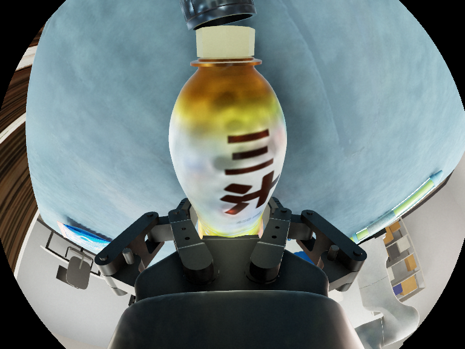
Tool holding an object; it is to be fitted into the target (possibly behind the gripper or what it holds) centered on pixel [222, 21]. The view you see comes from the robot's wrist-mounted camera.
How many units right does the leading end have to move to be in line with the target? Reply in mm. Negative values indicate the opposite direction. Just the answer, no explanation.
-0.3
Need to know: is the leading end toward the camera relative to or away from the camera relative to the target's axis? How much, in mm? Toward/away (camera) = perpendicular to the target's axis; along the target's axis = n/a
Hard to tell from this view: somewhere between 14.0 mm toward and 2.0 mm away. I'd look again from closer, or from another side.
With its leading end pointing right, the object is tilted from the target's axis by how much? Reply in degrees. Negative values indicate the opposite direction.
14
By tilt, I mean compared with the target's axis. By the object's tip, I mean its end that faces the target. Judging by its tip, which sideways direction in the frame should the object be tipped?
Left
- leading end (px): (225, 28)
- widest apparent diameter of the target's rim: 61 px
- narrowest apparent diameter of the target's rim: 7 px
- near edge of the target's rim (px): (221, 17)
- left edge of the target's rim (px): (193, 30)
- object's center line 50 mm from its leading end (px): (227, 124)
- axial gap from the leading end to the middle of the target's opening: 3.8 mm
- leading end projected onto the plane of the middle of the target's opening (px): (223, 20)
